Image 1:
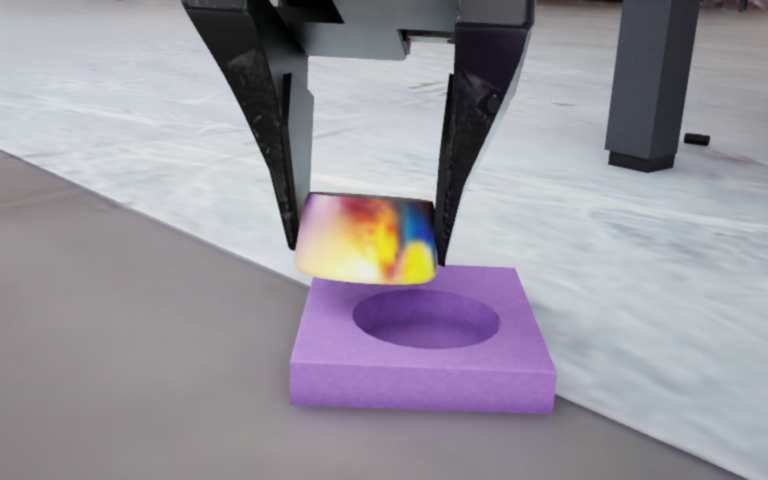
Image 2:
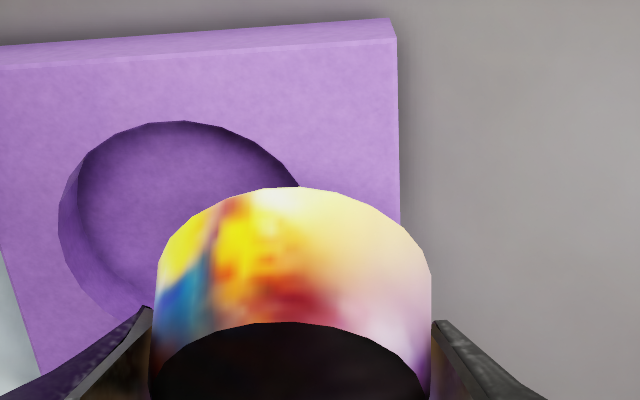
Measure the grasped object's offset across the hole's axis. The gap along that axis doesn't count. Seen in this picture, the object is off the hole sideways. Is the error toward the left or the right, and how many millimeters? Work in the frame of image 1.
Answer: Toward the left, 24.6 mm
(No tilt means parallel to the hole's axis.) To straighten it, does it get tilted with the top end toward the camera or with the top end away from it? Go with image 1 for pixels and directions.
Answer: Top toward
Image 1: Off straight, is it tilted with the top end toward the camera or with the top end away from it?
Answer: Top away
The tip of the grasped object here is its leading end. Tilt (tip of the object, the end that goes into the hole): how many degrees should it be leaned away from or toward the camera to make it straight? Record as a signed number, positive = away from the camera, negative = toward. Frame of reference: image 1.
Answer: 13°
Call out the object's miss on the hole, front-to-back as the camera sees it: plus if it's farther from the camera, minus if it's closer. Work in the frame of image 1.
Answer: +2.0 mm
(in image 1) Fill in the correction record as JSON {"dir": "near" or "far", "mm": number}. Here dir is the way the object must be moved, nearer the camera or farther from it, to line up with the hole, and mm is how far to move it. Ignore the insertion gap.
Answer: {"dir": "near", "mm": 2.0}
